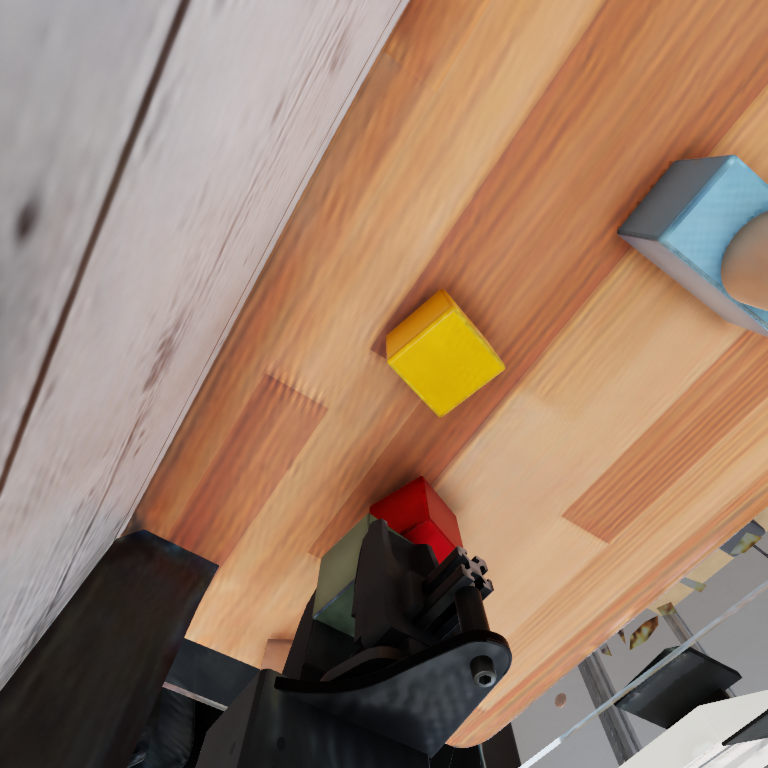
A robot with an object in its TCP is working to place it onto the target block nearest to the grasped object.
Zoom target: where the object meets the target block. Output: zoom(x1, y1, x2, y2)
zoom(240, 370, 550, 680)
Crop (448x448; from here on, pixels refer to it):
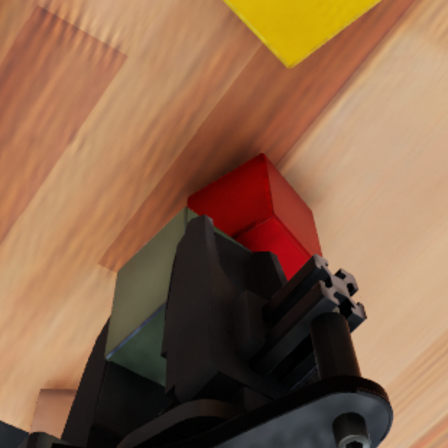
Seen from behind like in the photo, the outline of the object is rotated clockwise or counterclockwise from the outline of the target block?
counterclockwise
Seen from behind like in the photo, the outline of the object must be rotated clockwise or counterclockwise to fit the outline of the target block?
clockwise
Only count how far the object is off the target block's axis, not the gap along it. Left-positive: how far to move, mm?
-17.9 mm
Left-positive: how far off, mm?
17.9 mm
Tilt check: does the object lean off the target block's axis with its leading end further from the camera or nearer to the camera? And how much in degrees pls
Further, 1 deg
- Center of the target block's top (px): (256,272)
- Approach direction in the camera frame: [-0.01, -0.39, 0.92]
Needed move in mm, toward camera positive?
-7.2 mm
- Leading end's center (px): (191,265)
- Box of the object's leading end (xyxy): [116, 203, 267, 322]
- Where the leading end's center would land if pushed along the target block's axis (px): (192,255)
